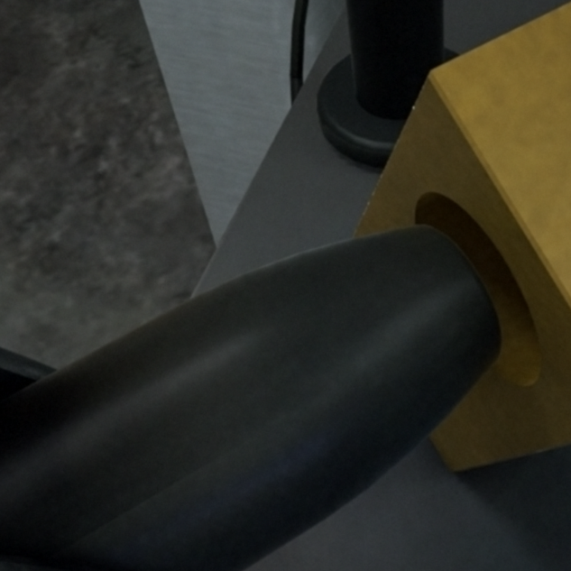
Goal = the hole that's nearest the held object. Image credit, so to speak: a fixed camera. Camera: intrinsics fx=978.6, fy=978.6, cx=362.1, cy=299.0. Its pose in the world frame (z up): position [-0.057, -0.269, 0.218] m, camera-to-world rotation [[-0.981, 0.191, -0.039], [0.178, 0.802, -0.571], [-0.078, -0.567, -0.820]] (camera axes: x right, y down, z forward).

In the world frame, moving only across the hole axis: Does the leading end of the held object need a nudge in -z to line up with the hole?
yes

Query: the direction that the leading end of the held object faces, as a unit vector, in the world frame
[-0.93, -0.37, 0.01]

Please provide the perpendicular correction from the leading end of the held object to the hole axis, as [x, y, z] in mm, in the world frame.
[0.1, -0.2, -2.5]

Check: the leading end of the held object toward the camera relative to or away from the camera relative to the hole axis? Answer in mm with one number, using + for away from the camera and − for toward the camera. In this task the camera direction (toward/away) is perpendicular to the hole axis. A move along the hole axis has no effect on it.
-2.3

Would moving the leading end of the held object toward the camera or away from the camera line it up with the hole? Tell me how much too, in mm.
away, 2.3 mm
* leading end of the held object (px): (461, 289)
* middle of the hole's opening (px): (474, 290)
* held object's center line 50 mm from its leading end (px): (184, 451)
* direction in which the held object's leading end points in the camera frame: [0.84, -0.48, 0.24]
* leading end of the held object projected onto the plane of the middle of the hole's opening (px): (475, 282)
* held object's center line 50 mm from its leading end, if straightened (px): (181, 445)
